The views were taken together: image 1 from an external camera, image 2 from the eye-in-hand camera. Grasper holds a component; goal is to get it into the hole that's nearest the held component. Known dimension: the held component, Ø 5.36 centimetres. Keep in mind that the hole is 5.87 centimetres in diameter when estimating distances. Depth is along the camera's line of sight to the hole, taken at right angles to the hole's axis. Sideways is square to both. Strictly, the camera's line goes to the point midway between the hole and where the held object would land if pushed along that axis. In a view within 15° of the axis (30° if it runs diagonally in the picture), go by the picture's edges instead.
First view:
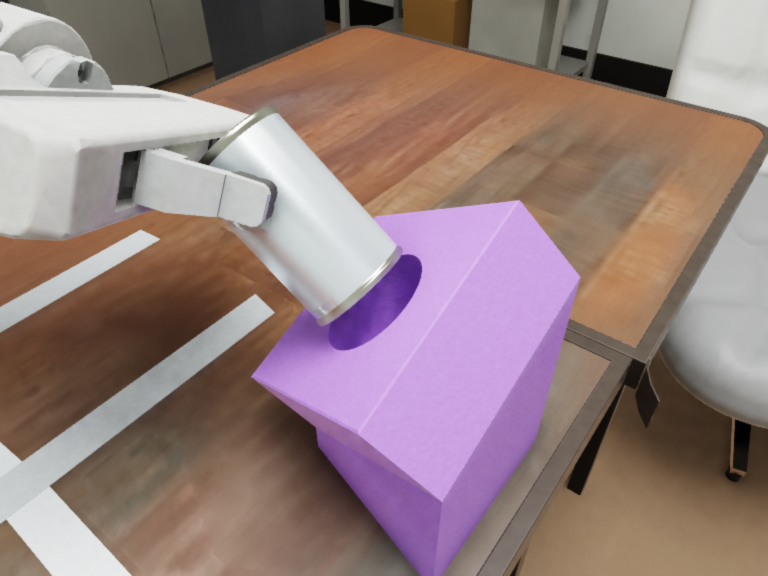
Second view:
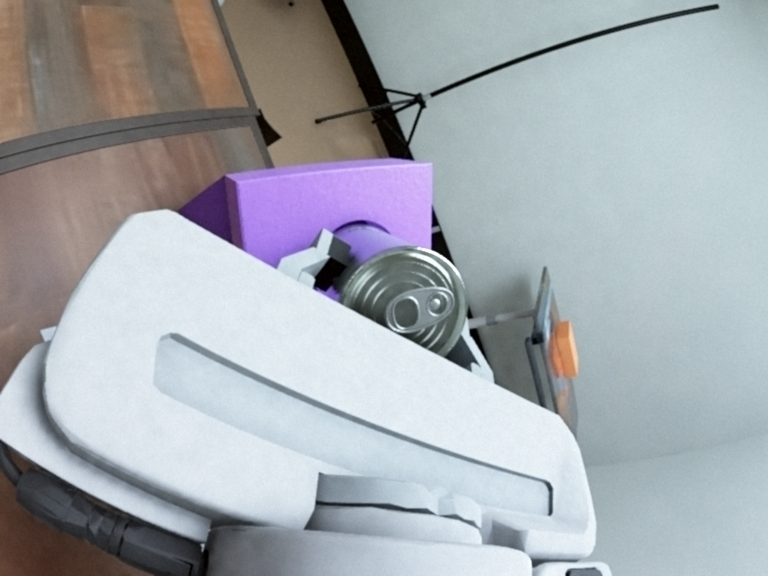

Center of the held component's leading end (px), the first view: (362, 287)
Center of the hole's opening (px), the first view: (373, 300)
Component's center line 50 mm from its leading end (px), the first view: (289, 209)
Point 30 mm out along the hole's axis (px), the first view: (330, 259)
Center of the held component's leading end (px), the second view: (360, 269)
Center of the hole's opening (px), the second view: (357, 266)
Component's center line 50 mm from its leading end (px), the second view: (380, 290)
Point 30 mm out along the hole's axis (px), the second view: (381, 282)
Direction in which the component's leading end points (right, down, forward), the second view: [-0.26, -0.25, 0.93]
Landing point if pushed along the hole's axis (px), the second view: (354, 265)
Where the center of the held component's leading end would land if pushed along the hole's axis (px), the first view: (372, 298)
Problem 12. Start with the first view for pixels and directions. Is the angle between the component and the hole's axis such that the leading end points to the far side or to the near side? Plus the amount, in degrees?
Near side, 16°
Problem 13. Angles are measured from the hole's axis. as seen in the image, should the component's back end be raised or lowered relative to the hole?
it should be lowered.
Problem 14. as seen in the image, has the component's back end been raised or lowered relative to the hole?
it's been raised.
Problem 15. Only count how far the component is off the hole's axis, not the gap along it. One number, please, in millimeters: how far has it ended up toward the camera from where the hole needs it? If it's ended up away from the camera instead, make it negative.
-3 mm
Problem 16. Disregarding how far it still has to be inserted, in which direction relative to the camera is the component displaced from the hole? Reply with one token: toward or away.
away
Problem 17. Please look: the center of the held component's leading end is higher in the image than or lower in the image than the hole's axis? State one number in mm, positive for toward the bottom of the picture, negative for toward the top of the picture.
-1
